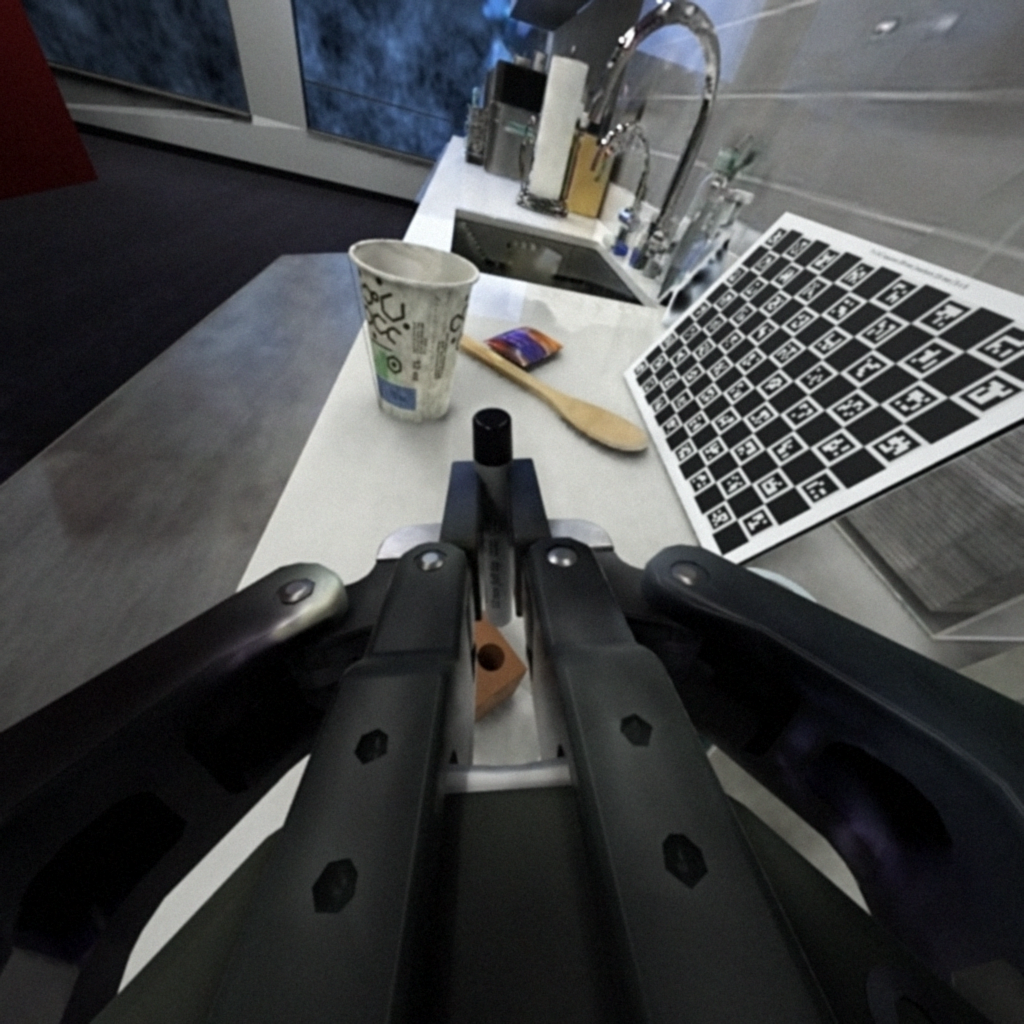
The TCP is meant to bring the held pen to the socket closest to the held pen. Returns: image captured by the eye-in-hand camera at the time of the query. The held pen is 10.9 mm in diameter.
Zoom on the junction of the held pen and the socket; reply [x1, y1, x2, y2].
[420, 530, 590, 700]
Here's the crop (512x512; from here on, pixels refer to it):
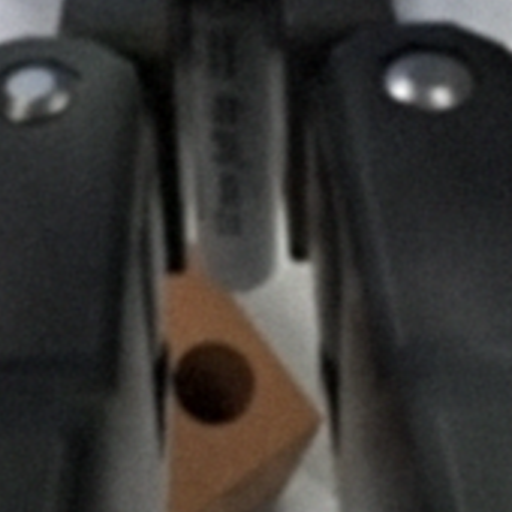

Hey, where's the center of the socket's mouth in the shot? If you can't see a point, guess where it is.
[214, 382]

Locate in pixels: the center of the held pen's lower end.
[237, 253]

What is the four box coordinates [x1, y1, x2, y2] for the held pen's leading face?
[195, 216, 280, 292]

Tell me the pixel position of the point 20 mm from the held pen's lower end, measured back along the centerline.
[234, 169]

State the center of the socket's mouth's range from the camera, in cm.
18.2 cm

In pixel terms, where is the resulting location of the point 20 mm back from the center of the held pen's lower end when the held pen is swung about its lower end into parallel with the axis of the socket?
[267, 170]

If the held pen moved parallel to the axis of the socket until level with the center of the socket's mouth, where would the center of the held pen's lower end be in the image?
[201, 356]

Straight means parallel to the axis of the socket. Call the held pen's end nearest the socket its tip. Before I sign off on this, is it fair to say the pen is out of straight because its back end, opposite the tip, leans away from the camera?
No

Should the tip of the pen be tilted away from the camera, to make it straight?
No

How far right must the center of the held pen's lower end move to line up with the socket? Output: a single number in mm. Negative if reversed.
3.1

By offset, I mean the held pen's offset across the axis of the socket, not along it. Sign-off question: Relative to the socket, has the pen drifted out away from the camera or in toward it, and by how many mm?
Out away from the camera, 3.0 mm

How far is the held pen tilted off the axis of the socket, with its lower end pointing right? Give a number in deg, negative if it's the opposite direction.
10

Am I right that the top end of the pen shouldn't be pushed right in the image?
No

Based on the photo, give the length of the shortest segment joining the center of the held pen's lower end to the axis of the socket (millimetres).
4.3 mm
